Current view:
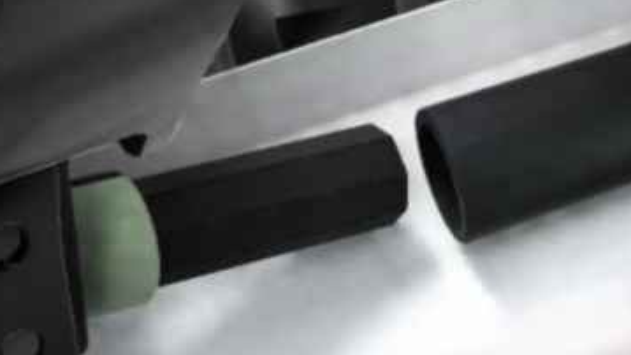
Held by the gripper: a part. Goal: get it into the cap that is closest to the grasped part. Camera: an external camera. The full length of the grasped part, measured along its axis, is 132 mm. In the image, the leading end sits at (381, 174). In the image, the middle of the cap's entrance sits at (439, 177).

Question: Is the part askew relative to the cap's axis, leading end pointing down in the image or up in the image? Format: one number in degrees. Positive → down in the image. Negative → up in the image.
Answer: 4
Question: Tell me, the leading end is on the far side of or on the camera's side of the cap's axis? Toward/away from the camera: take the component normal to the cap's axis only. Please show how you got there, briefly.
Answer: Leading end at (381, 174), cap at (439, 177)
Gap along the axis ≈ 6.5 mm
Pushed straight in, it lands at (427, 158)
Its miss has a component of 5.8 px away from the camera
Scale that way ≈ 1.51 px/mm
Offset = 5.8 / 1.51 = 3.8 mm
So: far side
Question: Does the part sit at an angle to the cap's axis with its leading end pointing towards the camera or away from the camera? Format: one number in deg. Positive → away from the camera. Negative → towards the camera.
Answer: 19
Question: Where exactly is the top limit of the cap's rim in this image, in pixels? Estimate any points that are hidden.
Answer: (421, 122)
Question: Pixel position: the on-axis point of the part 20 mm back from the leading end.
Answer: (248, 207)
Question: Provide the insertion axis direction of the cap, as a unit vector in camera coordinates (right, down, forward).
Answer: [0.92, -0.31, 0.25]
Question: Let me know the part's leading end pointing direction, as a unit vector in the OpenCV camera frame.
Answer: [0.81, -0.20, 0.55]
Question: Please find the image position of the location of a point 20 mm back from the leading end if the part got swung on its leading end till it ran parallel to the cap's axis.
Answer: (237, 222)
